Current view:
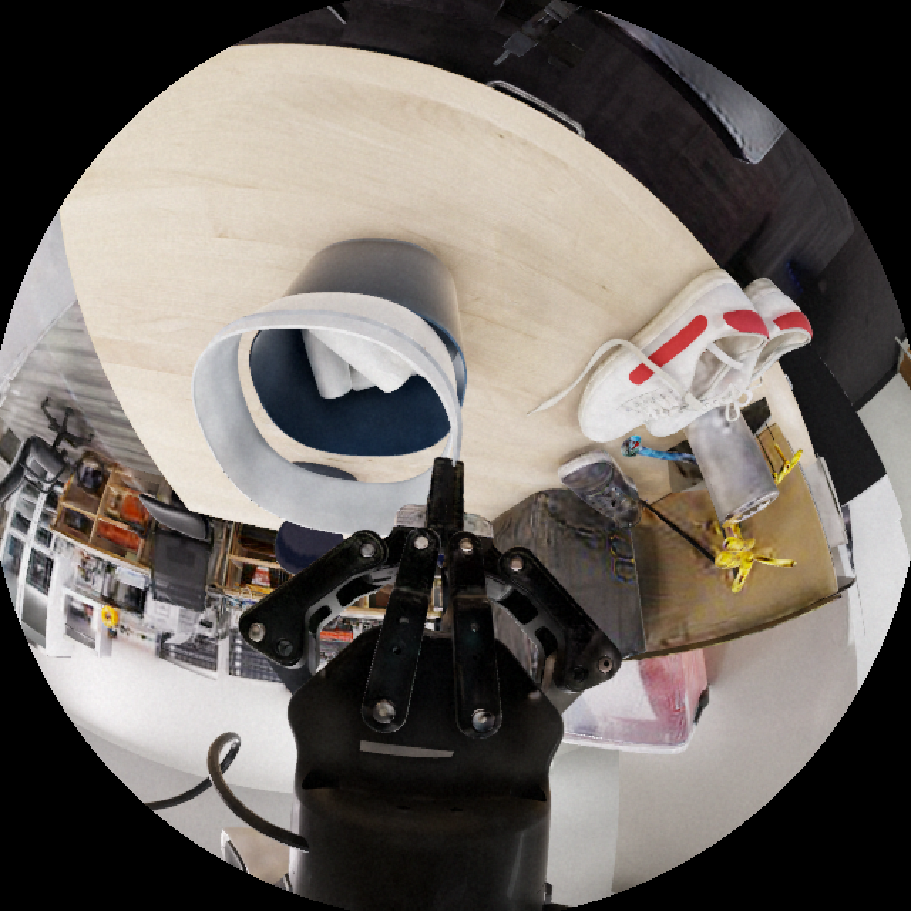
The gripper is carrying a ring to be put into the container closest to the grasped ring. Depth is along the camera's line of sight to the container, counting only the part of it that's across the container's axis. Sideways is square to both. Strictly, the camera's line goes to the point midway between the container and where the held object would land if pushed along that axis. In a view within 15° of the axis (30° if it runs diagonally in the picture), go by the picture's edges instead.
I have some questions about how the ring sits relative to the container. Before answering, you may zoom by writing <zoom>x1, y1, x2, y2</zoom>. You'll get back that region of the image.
<zoom>180, 130, 560, 510</zoom>
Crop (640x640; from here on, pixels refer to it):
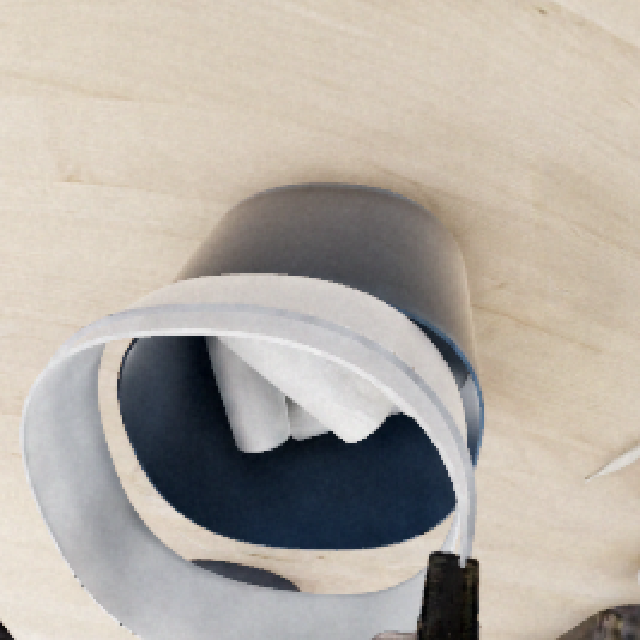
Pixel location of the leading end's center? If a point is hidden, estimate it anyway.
[268, 464]
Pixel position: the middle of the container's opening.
[297, 449]
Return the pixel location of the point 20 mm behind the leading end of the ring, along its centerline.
[248, 504]
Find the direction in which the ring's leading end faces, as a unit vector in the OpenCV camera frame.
[0.04, -0.70, 0.71]
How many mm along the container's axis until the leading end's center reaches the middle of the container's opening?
18.7 mm
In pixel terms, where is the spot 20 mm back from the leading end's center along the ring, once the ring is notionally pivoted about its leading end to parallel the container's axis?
[257, 514]
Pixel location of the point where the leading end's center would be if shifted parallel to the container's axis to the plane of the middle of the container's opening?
[278, 423]
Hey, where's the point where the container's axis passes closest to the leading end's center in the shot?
[289, 490]
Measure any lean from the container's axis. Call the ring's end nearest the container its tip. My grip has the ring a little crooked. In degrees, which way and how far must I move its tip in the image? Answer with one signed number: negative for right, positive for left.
9°
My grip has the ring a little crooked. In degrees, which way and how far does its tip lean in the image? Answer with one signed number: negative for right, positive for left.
-9°
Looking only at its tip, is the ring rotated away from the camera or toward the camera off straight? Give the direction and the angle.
Away from the camera, 10°
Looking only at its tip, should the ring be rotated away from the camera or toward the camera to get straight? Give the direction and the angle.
Toward the camera, 10°
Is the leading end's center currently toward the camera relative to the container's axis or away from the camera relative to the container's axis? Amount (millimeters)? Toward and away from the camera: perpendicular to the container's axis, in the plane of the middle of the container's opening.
11.2 mm toward
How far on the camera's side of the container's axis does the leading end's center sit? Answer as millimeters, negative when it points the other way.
11.2
